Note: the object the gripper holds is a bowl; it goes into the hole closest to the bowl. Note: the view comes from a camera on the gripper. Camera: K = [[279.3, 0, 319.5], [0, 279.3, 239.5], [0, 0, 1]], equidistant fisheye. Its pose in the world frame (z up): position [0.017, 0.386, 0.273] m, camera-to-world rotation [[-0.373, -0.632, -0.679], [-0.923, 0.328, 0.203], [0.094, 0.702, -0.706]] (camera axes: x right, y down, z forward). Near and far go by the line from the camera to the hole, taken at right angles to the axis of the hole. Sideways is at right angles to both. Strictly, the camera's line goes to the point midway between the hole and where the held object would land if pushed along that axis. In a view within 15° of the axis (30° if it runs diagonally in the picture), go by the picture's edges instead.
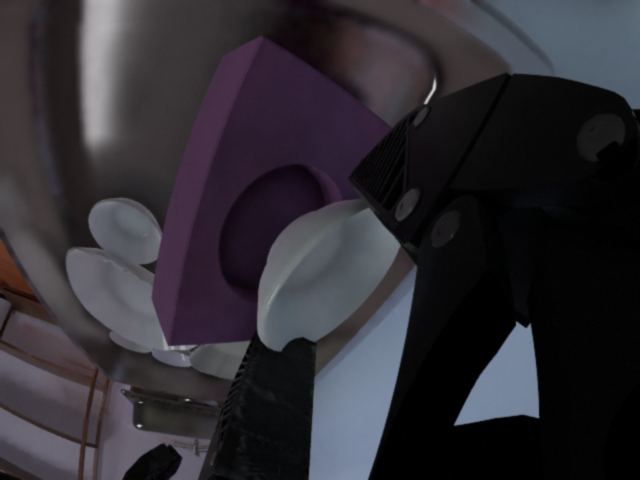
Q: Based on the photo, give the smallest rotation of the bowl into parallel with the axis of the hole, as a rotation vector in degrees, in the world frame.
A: [5, 11, 9]
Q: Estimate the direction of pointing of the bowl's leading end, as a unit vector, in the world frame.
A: [0.25, 0.52, -0.82]
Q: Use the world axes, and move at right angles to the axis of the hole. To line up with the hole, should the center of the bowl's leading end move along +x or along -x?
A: +x
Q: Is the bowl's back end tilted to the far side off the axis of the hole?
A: yes
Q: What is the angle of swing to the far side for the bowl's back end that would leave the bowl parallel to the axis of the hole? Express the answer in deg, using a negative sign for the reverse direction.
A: -12.4
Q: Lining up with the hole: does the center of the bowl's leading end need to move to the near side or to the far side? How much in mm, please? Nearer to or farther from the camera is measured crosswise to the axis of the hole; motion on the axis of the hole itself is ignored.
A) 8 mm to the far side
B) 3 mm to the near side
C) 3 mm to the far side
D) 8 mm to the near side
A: B
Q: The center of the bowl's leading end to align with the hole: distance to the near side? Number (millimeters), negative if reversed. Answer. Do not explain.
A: 3
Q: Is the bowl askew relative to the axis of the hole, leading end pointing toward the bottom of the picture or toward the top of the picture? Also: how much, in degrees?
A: up, 8.9°
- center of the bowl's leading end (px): (303, 248)
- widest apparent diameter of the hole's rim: 150 px
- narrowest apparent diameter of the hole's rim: 114 px
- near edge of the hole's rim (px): (233, 203)
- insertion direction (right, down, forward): [-0.63, -0.36, 0.68]
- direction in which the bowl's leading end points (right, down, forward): [-0.65, -0.56, 0.51]
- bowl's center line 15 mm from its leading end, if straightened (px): (327, 263)
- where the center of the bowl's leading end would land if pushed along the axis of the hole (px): (294, 242)
